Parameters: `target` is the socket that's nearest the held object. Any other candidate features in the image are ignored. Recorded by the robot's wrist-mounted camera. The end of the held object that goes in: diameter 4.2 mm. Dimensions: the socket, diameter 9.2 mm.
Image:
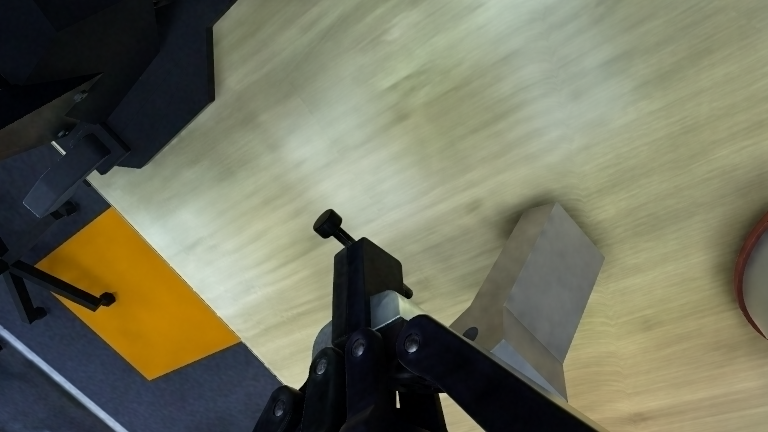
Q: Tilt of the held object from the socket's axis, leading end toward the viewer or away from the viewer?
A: Away
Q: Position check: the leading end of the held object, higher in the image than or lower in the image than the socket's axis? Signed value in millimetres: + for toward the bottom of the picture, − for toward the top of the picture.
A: 4.6
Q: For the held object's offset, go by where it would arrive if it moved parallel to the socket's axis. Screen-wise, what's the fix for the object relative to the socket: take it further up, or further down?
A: Take it further up on the screen.
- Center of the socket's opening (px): (469, 336)
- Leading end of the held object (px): (410, 295)
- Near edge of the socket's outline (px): (474, 340)
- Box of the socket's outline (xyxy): [460, 326, 478, 345]
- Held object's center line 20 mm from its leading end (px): (375, 265)
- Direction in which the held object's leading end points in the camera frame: [0.67, 0.63, 0.39]
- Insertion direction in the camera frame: [0.69, 0.68, 0.23]
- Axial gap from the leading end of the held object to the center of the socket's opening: 31.3 mm
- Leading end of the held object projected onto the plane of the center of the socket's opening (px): (462, 345)
